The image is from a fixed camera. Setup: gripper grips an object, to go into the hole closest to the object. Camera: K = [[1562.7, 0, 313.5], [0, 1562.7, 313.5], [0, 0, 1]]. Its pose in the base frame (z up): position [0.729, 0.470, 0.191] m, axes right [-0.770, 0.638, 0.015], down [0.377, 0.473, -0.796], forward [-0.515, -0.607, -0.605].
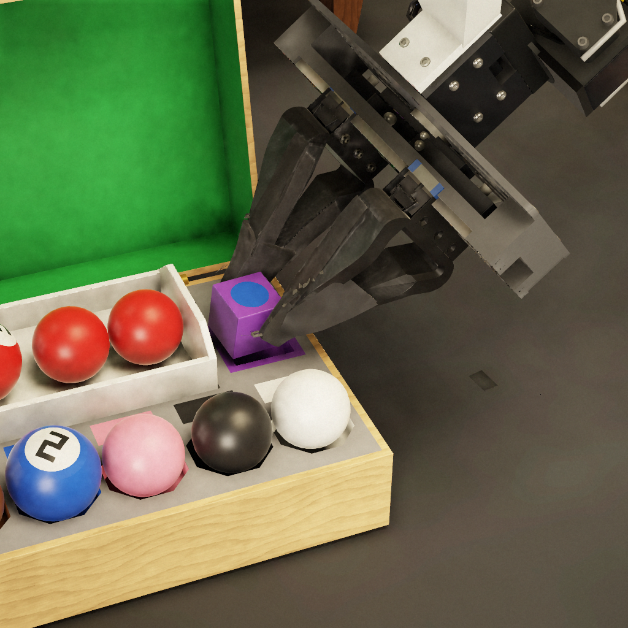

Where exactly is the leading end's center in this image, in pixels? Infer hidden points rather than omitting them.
(244, 335)
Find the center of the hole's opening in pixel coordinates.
(254, 340)
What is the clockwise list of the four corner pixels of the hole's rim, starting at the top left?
(215, 328), (272, 316), (294, 352), (235, 365)
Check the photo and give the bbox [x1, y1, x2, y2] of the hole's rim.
[215, 316, 294, 365]
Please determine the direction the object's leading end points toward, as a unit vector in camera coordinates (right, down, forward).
[-0.13, 0.74, 0.66]
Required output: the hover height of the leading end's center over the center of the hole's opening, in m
0.0048 m
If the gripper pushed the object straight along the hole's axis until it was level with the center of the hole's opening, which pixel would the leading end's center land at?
(244, 344)
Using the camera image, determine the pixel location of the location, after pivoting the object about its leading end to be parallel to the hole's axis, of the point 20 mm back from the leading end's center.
(243, 295)
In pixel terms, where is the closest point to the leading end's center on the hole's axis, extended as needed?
(254, 331)
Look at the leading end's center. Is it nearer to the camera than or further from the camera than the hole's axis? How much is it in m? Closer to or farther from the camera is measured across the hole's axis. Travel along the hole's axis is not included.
Nearer, 0.0027 m
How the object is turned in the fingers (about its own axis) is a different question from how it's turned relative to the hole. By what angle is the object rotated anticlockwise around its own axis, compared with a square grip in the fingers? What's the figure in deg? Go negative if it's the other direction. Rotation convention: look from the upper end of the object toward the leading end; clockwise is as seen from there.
-2
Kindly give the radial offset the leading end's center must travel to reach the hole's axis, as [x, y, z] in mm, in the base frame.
[-4.9, 0.4, 0.0]
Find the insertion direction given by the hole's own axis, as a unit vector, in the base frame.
[0.00, 0.00, -1.00]
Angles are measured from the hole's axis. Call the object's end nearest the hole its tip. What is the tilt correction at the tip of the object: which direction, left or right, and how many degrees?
Right, 6°
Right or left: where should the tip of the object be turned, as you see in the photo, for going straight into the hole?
right
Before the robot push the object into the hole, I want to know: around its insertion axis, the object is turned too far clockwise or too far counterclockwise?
Too far counterclockwise
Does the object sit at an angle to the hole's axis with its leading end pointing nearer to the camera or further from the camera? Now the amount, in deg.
Further, 5°
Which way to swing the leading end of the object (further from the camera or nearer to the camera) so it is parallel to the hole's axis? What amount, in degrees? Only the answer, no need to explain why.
Nearer, 5°
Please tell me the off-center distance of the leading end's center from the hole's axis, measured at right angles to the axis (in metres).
0.0049 m
